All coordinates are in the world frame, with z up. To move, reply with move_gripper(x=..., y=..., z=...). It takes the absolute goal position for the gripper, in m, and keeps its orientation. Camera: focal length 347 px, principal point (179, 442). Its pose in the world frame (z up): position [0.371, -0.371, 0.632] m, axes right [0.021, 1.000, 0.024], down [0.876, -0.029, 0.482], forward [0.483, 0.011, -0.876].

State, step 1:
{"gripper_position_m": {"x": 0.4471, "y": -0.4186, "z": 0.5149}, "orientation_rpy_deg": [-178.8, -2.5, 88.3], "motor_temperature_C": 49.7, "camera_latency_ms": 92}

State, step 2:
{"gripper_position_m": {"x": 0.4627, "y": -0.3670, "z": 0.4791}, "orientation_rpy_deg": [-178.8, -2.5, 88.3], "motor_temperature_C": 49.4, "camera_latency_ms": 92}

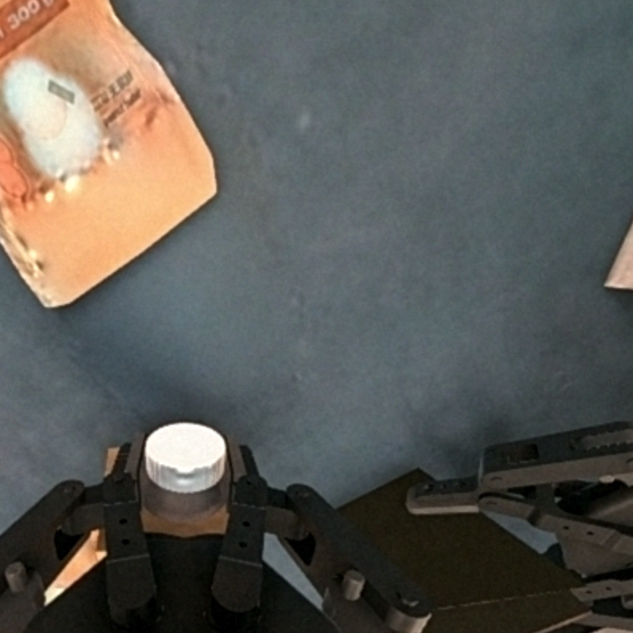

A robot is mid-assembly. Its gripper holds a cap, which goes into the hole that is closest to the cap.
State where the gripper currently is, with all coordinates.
{"x": 0.4627, "y": -0.3670, "z": 0.4791}
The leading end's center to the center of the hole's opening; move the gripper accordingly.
move_gripper(x=0.4785, y=-0.3680, z=0.4721)
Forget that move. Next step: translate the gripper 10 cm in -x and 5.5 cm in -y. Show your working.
Now at {"x": 0.4627, "y": -0.3670, "z": 0.4791}
Move by {"x": -0.1000, "y": -0.0550, "z": 0.0000}
x: 0.4627 - 0.1000 = 0.3627
y: -0.3670 - 0.0550 = -0.4220
z: 0.4791 + 0.0000 = 0.4791
Answer: move_gripper(x=0.3627, y=-0.4220, z=0.4791)
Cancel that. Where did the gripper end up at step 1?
{"x": 0.4471, "y": -0.4186, "z": 0.5149}
